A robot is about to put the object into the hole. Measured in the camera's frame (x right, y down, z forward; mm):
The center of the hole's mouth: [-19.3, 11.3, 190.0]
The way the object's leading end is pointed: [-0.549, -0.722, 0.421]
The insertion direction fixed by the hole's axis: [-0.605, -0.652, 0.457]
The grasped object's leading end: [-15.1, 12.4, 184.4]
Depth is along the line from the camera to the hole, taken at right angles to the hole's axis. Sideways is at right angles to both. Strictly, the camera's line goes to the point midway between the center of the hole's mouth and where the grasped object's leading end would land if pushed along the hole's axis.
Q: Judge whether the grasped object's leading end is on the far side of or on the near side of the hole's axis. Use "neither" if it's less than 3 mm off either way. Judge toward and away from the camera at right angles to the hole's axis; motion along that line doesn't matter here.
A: Near side
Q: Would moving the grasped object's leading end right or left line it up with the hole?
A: Left
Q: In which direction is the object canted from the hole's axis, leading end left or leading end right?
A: Right
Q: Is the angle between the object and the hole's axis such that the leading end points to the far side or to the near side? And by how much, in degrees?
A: Near side, 3 degrees
